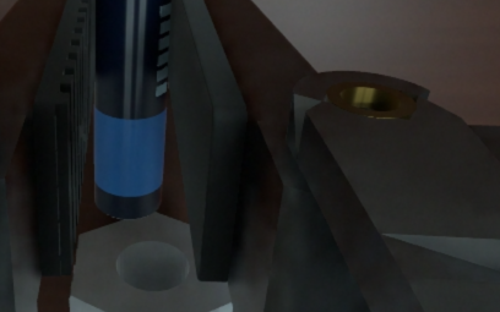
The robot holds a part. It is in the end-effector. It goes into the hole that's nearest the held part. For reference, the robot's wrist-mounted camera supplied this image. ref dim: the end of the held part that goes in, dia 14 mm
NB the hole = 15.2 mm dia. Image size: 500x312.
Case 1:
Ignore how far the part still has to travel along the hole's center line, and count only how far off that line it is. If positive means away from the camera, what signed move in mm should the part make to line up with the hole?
-5.9 mm
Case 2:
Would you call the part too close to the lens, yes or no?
No
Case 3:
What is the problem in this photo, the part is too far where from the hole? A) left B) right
A
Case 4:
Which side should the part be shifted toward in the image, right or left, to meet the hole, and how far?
Right, 5.3 mm
